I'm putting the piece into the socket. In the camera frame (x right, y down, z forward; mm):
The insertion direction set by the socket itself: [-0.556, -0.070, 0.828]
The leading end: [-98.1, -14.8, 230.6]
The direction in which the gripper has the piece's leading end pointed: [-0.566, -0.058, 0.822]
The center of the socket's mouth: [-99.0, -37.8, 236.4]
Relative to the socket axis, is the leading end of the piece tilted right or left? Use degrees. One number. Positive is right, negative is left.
-1
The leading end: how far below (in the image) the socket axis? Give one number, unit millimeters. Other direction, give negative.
22
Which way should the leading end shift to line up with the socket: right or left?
right
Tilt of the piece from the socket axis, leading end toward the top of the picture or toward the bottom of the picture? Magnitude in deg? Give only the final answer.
down, 1 degree
